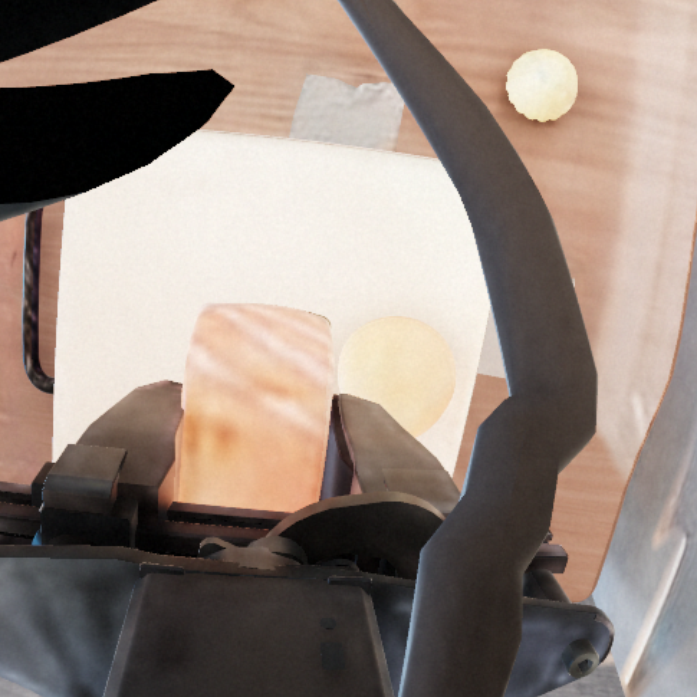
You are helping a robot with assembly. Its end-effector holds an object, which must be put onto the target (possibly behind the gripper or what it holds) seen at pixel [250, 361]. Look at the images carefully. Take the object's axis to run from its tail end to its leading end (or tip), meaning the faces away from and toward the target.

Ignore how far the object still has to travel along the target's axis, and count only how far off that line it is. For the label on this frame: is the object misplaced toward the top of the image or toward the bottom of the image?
Top

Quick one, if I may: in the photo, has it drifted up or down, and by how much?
Up, 4.6 mm

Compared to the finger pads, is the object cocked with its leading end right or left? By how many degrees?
Right, 1 degree

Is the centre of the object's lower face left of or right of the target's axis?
Right

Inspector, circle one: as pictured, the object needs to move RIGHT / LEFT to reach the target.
Left

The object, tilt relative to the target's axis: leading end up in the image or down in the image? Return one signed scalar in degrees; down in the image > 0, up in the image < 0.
1

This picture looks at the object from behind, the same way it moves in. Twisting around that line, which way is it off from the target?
Counterclockwise.

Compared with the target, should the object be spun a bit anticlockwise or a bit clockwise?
clockwise

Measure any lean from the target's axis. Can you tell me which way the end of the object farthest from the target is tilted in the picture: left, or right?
Right
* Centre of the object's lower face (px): [254, 417]
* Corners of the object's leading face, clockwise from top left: [197, 297], [332, 309], [307, 525], [183, 514]
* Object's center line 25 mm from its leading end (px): [251, 455]
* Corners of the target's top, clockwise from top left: [71, 120], [515, 173], [422, 596], [50, 506]
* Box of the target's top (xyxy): [50, 120, 515, 596]
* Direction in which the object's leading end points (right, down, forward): [0.02, -0.26, 0.97]
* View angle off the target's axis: 20 degrees
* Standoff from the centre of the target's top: 70.5 mm
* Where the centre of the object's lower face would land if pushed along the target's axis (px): [309, 350]
